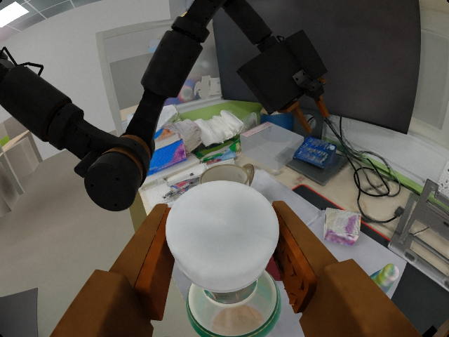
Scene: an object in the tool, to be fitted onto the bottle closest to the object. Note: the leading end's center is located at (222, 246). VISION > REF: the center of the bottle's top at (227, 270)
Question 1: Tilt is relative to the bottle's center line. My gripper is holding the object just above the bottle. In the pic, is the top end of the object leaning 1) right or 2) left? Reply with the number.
1

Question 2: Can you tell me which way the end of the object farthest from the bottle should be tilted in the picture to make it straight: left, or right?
Left

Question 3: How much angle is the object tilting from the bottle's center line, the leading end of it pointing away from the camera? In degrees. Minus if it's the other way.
11.7

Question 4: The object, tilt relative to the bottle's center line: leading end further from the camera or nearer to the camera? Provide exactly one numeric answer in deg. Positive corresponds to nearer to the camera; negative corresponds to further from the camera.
-11.7

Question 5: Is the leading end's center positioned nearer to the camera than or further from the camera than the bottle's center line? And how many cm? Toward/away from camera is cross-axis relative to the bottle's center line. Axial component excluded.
nearer, 0.4 cm
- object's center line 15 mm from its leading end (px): (222, 223)
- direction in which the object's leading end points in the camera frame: [-0.02, 0.72, 0.69]
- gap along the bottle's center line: 2.6 cm
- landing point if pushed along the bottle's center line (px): (228, 279)
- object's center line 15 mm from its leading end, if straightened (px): (216, 214)
